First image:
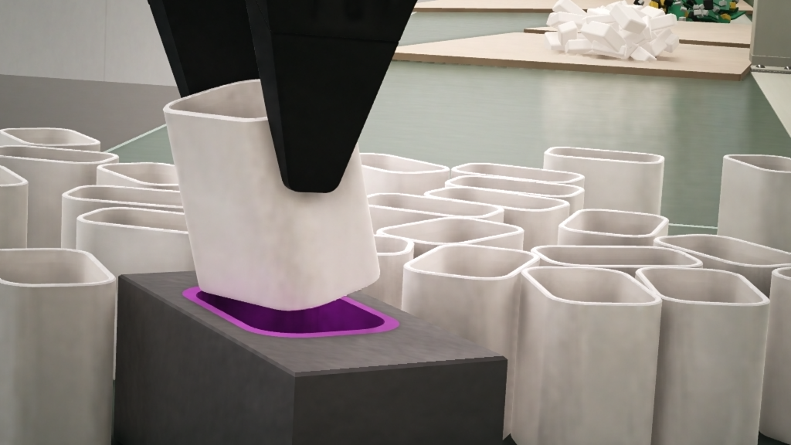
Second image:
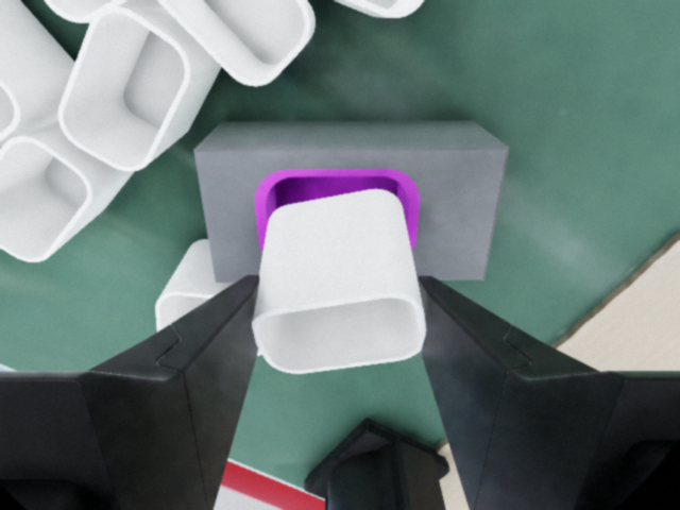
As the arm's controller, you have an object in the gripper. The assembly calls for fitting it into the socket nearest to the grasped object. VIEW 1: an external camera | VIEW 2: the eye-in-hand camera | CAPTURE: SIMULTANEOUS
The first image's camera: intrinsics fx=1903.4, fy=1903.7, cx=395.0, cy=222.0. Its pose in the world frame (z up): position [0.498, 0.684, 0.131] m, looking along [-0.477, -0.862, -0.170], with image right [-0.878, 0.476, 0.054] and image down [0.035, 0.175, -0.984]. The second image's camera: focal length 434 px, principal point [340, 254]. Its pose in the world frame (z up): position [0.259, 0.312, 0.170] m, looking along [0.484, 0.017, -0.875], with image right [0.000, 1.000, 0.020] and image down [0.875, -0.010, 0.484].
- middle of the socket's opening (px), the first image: [288, 307]
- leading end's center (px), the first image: [288, 282]
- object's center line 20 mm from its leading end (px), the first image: [272, 196]
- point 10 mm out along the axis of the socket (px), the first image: [290, 263]
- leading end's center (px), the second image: [337, 230]
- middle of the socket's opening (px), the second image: [337, 222]
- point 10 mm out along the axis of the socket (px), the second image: [337, 235]
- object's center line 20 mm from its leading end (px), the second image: [338, 274]
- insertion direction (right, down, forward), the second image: [-0.02, -0.48, 0.88]
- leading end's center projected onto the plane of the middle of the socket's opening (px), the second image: [337, 222]
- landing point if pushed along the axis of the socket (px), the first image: [287, 307]
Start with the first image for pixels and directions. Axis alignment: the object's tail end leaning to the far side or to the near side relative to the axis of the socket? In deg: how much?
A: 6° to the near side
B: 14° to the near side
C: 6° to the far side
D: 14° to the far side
A
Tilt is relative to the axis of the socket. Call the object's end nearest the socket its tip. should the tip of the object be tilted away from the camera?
no
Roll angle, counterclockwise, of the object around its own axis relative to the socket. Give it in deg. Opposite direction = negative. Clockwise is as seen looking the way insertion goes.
12
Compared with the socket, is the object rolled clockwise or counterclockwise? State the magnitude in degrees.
12° counterclockwise
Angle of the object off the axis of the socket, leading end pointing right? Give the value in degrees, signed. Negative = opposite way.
13
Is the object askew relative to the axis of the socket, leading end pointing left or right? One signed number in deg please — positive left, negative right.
-13
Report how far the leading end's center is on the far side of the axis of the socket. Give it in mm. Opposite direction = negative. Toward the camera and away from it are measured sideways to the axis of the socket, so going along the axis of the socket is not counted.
-0.1
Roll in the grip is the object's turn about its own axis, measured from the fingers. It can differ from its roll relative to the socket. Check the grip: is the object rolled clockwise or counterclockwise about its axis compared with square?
counterclockwise
